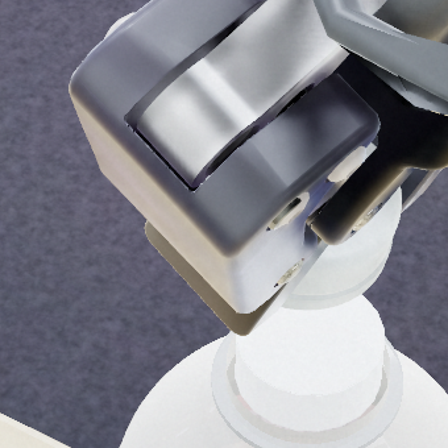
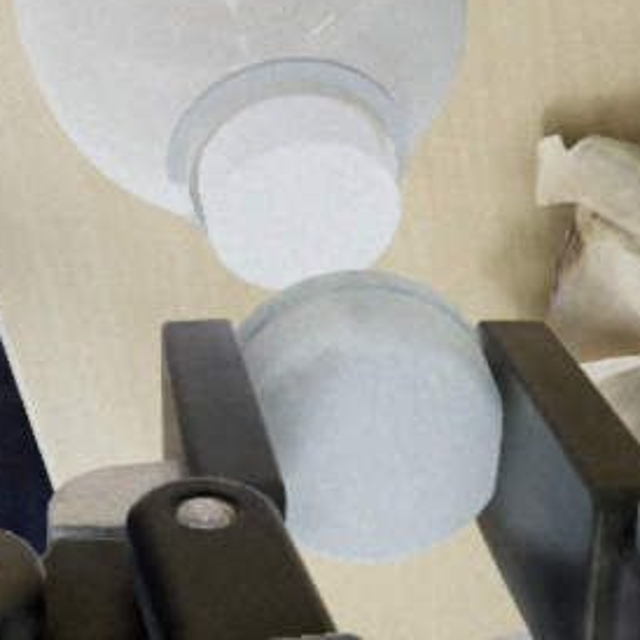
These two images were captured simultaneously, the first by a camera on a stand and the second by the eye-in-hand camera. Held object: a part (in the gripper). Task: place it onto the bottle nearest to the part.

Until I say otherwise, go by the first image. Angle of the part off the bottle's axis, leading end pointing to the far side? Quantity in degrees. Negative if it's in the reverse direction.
5

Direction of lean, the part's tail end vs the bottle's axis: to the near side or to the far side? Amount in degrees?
5 deg to the near side

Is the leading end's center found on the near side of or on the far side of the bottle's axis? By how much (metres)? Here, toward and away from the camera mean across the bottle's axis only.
0.0017 m to the far side

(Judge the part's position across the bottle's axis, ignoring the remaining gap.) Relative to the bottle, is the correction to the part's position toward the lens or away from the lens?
Toward the lens

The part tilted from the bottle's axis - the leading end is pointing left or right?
left

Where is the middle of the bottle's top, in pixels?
(310, 334)

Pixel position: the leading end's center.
(293, 228)

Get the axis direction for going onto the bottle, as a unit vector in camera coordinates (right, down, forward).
[-0.01, 0.67, 0.74]

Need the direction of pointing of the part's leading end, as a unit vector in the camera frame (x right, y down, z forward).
[-0.19, 0.59, 0.79]

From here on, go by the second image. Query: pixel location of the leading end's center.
(351, 386)

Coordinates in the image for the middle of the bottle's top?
(304, 219)

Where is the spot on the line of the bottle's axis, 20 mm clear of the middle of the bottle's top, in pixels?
(341, 342)

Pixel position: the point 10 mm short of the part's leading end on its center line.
(369, 446)

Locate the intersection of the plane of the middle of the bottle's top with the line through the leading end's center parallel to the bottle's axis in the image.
(309, 244)

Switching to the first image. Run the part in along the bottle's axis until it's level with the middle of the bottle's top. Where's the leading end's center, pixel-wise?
(287, 324)

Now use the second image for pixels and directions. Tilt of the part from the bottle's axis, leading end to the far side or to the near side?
far side

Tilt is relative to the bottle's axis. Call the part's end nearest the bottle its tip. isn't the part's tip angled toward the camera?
no
